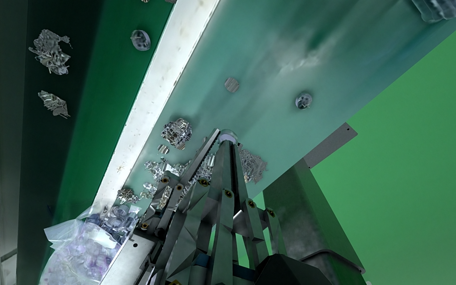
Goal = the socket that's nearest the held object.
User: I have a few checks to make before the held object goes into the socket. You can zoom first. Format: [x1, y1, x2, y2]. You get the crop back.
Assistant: [180, 110, 280, 210]
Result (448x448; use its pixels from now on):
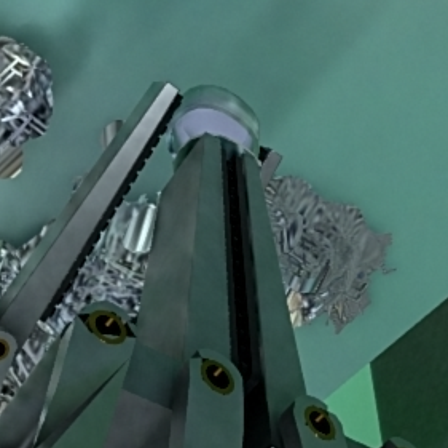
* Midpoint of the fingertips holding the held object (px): [208, 183]
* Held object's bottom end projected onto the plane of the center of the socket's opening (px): [219, 145]
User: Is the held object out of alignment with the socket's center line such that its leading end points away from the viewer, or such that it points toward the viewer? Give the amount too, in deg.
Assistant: Away, 2°
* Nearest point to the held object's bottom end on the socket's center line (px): [209, 169]
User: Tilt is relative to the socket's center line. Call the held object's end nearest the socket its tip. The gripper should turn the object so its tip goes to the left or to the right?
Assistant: So the tip goes to the right.
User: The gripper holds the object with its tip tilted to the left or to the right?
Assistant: The tip is tilted to the left.
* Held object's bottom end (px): [217, 169]
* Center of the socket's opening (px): [212, 144]
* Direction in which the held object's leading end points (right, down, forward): [-0.02, -0.50, 0.87]
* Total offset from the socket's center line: 0.0021 m
